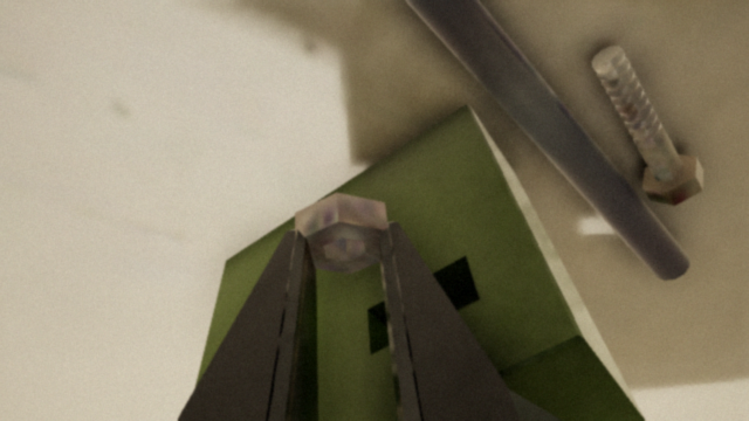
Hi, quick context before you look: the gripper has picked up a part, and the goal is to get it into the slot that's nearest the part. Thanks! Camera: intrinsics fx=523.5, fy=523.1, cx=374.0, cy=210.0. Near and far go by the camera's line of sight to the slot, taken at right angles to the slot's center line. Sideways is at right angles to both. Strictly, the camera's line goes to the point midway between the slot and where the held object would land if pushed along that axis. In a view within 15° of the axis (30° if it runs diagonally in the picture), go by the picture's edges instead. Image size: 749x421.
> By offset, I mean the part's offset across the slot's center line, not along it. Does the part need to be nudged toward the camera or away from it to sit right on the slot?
Toward it
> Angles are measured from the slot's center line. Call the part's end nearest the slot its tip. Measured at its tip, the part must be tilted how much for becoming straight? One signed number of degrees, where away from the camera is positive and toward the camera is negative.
-14°
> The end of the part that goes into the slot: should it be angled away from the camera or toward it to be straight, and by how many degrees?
Toward the camera, 14°
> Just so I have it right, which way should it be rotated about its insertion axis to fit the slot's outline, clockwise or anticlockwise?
Anticlockwise
